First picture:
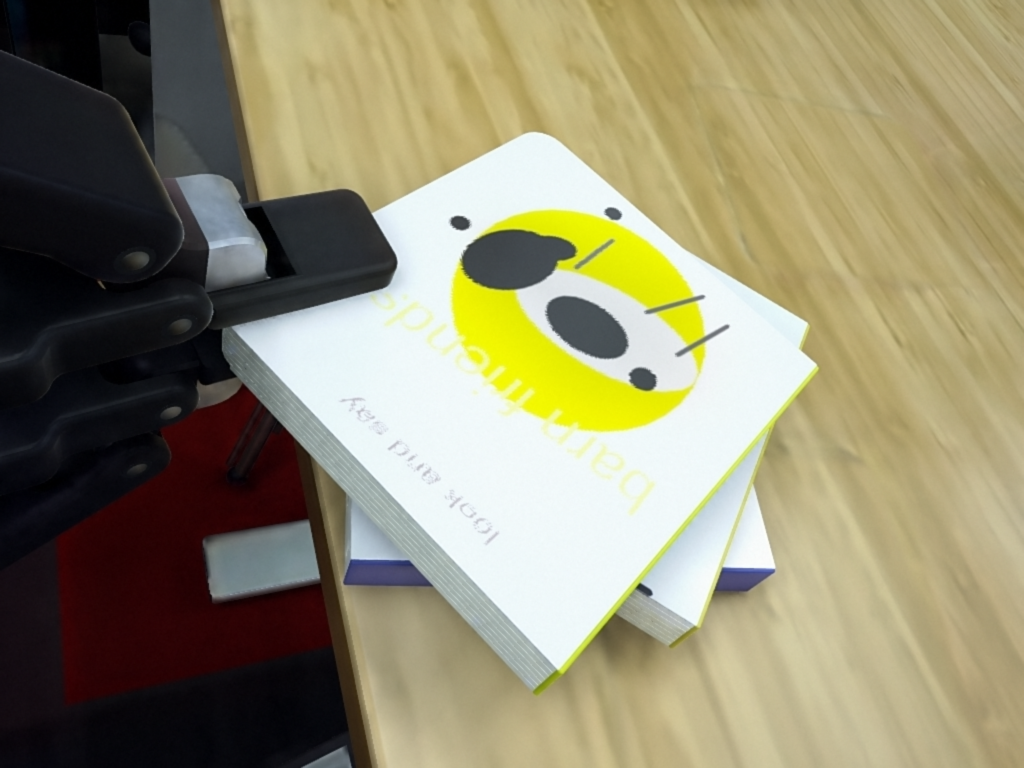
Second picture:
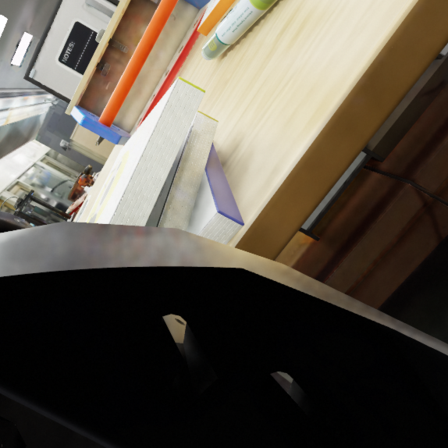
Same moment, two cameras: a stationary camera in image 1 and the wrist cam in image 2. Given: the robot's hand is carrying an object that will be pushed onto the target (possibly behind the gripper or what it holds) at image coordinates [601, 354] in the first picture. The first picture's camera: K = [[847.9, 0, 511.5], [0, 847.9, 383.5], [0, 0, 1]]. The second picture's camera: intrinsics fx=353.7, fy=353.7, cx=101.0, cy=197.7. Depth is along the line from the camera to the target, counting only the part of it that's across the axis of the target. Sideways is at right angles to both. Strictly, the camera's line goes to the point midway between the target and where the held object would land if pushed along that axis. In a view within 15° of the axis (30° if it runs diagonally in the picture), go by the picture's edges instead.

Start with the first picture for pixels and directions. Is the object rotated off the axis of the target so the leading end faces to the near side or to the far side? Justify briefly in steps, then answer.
Leading end at [527, 378]
10 mm back along its center line: [542, 351]
If it were straight, that would be at [541, 351]
The difference has a component of 1.0 px to the far side
At about 3.73 px/mm, that's 1.0 / 3.73 = 0.3 mm
Its rear end leans asin(0.3 / 10) = 2° that way, so its leading end points to the near side
So: near side
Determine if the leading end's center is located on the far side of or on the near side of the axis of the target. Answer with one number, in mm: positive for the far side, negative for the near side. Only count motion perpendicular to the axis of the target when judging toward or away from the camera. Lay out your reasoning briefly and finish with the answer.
The first picture: leading end at [527, 378], target at [601, 354]
The second picture: leading end at [132, 204], target at [134, 209]
Let g be the gap along the axis, d the offset away from the first picture's camera, and s the offset to the right in the first picture
s ≈ -11.5 mm
In the first picture it looks -12.8 mm out along the axis: 0.67 g + 0.74 d + 0.03 s = -12.8
In the second picture it looks 2.4 mm out along the axis: 0.98 g + 0.19 d + 0.1 s = 2.4
Solving: g = 8.4 mm, d = -24.4 mm
So: -24.4
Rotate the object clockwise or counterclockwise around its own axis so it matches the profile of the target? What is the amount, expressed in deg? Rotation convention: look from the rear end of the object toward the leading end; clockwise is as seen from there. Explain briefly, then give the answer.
Across its leading end, its midline runs from [384, 246] to [683, 522]
Matched to the target, that would run from [353, 270] to [704, 487]
So it's rolled about 14° clockwise
So: counterclockwise, 14°
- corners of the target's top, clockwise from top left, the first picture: [529, 153], [813, 323], [701, 632], [321, 395]
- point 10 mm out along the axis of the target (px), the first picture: [617, 330]
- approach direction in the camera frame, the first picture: [-0.29, 0.54, 0.79]
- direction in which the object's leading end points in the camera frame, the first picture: [-0.30, 0.55, 0.78]
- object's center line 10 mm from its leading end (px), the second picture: [115, 195]
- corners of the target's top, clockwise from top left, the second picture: [198, 108], [147, 258], [83, 291], [128, 183]
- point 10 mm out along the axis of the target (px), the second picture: [120, 202]
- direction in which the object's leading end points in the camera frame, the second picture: [0.89, 0.46, 0.09]
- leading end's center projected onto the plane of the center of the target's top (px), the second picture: [146, 211]
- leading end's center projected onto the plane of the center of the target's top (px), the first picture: [516, 398]
